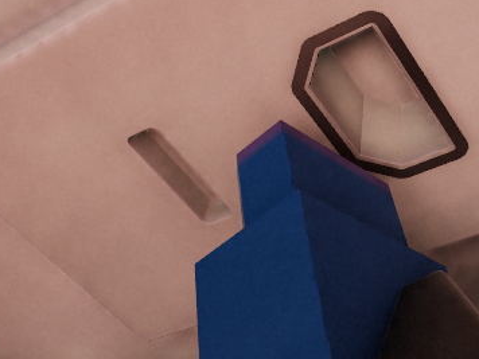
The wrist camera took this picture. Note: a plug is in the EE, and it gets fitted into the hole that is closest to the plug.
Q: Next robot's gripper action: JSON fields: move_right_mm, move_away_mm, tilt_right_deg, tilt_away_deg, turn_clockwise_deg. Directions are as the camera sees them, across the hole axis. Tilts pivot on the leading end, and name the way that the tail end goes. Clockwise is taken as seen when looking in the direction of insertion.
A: {"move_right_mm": 6.1, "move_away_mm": -1.5, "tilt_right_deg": -16, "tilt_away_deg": -7, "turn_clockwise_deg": 0}
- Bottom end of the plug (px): (309, 175)
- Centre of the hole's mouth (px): (373, 107)
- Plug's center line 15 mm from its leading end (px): (339, 315)
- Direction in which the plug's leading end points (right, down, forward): [-0.19, -0.63, 0.75]
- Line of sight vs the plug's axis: 52 degrees
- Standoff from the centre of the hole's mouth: 10 mm
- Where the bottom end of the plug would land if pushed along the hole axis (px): (319, 112)
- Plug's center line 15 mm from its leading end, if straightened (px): (289, 304)
